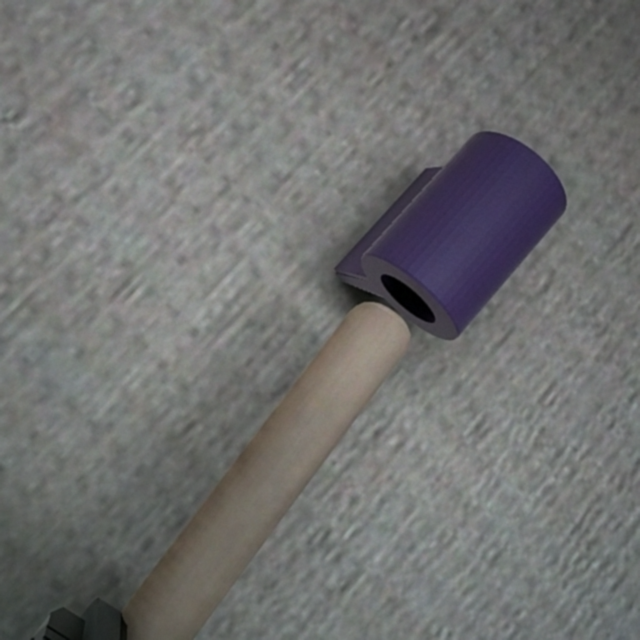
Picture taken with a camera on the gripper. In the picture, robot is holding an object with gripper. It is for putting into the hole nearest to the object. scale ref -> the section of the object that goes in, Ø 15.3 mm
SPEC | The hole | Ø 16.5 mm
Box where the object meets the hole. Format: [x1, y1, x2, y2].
[140, 150, 520, 530]
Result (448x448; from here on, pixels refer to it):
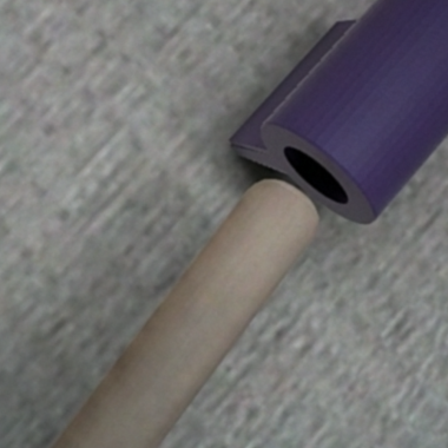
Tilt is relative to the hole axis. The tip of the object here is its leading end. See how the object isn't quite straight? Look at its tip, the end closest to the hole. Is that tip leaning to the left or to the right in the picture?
Left
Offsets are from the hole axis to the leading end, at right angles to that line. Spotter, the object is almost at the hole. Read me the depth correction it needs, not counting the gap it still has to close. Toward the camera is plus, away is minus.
-9.0 mm
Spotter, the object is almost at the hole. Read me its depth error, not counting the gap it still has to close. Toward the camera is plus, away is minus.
+9.0 mm
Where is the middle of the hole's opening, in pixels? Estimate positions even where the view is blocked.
(315, 175)
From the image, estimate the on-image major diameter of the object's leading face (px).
68 px
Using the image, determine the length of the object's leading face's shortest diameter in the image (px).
16 px
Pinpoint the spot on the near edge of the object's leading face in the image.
(301, 187)
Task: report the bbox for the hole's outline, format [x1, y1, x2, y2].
[283, 146, 348, 203]
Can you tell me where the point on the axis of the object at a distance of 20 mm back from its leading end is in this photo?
(232, 281)
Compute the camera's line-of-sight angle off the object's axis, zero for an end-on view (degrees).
76°
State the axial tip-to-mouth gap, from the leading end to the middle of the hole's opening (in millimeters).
7.7 mm
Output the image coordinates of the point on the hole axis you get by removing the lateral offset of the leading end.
(290, 204)
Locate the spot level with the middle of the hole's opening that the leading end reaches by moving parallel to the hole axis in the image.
(322, 163)
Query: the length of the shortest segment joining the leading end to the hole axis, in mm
9.0 mm
